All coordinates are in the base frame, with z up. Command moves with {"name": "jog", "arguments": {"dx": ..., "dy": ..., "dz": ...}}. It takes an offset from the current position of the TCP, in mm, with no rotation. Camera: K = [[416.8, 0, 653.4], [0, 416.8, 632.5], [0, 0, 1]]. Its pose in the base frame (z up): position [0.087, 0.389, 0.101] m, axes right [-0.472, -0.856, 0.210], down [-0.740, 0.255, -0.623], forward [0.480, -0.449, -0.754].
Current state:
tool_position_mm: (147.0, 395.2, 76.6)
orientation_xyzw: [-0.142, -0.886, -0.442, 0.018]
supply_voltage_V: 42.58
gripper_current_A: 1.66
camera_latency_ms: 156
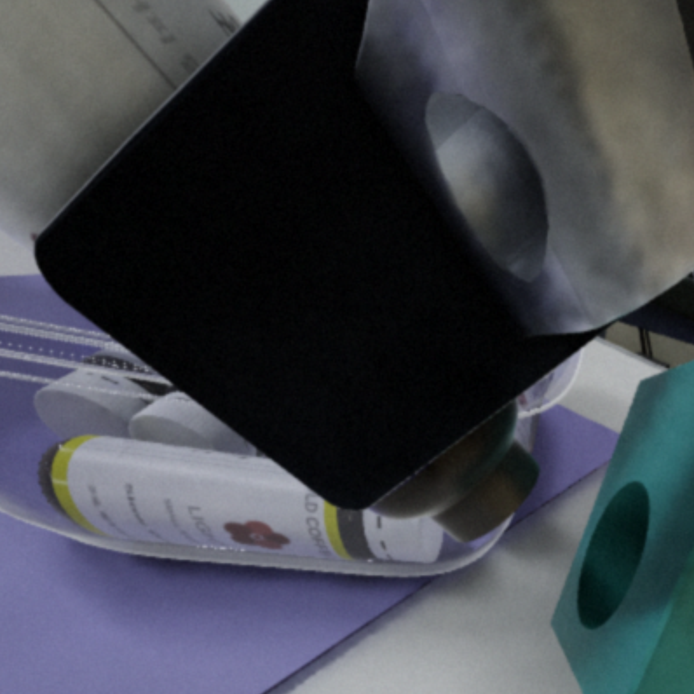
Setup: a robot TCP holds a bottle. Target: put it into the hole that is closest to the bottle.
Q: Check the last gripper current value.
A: 1.66 A
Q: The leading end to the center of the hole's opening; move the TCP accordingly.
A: {"name": "jog", "arguments": {"dx": -6.8, "dy": -15.9, "dz": -8.3}}
